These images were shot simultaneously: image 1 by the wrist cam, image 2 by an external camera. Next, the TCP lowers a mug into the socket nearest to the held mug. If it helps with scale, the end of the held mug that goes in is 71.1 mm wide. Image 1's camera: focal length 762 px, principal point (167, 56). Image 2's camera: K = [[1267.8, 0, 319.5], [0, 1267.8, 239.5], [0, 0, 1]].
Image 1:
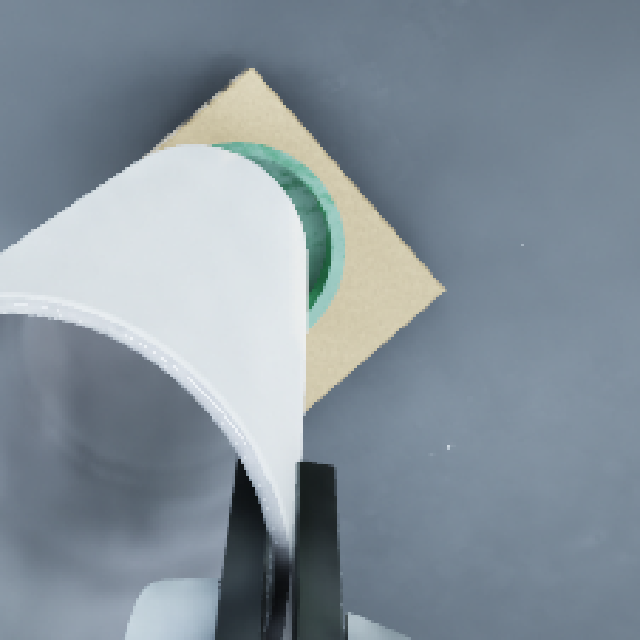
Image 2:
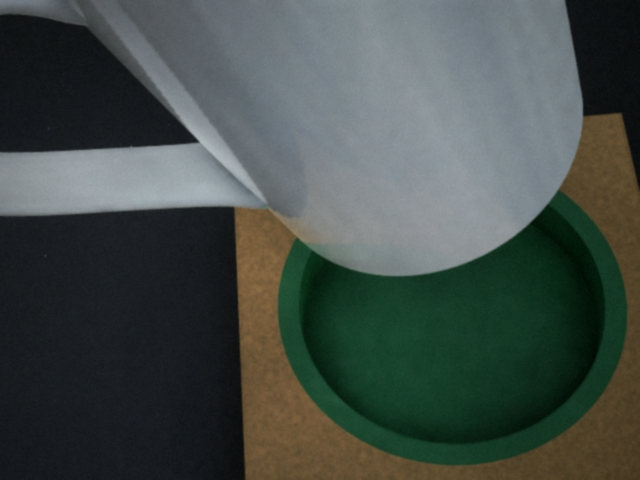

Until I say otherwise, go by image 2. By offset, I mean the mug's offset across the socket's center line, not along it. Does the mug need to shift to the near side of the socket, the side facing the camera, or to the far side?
near

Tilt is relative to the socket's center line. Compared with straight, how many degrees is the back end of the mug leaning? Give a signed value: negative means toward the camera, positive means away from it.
-2°

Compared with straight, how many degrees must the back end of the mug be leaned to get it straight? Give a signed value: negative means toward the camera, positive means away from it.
+2°

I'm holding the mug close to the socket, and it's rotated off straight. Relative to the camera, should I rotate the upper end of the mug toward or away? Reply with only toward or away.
away

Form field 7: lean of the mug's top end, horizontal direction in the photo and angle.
Left, 17°

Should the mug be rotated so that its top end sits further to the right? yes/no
yes

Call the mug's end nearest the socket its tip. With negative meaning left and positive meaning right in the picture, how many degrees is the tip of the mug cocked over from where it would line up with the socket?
17°

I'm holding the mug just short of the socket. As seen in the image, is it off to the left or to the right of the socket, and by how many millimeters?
To the left, 7.8 mm
